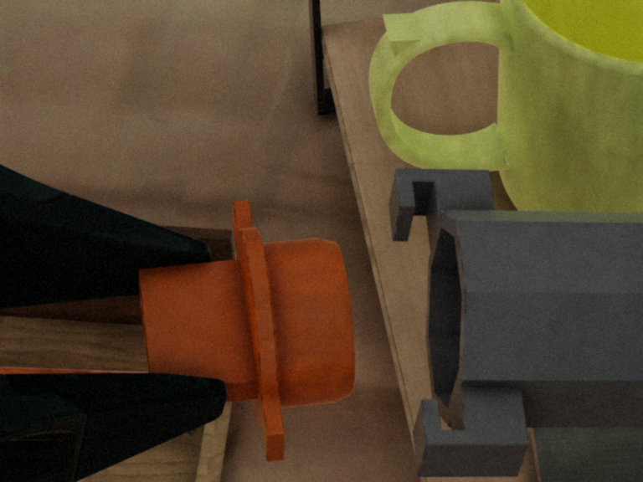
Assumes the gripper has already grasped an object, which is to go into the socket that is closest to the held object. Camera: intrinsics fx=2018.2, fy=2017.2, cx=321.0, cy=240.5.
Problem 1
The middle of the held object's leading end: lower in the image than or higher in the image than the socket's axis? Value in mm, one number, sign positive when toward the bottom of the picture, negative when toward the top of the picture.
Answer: 0

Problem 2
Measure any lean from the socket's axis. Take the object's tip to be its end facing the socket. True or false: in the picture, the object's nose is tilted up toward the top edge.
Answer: True

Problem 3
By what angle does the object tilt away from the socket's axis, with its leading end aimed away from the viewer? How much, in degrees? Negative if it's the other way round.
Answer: -1

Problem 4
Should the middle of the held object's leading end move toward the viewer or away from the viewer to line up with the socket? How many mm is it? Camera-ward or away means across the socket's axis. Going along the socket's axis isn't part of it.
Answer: 0 mm

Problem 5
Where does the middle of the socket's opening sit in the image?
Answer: (444, 317)

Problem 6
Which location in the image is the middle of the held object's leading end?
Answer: (343, 318)

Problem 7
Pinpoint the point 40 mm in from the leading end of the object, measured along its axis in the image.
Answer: (170, 335)

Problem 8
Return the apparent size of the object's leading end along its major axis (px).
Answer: 157 px

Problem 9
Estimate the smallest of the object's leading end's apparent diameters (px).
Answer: 18 px

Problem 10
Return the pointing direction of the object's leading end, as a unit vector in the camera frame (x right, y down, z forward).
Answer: [0.99, -0.10, 0.11]

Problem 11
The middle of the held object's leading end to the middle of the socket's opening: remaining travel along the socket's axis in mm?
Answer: 24 mm

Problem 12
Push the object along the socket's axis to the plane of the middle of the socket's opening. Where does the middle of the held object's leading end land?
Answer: (444, 319)

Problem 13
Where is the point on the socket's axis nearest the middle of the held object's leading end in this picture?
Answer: (343, 316)
